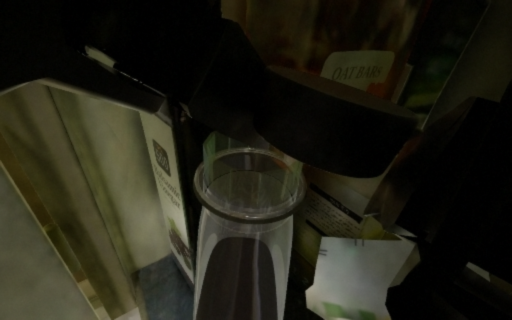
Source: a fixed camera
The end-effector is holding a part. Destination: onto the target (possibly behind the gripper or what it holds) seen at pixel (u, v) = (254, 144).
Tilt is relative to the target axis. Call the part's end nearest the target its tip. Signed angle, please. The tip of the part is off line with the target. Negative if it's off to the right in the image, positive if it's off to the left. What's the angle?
8°

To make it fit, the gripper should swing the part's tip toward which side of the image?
Right

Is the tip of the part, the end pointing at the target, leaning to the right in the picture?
No

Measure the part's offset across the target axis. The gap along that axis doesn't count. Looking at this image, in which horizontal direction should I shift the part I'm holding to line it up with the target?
To the left.

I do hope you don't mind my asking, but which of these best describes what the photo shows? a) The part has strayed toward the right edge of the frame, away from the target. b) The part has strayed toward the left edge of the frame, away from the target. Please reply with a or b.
a

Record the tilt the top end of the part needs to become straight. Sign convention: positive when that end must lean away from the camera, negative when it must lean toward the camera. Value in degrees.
-7°

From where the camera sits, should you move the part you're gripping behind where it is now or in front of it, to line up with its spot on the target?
Behind

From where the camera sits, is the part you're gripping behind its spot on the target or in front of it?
In front

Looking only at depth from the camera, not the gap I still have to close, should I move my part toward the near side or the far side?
Toward the far side.
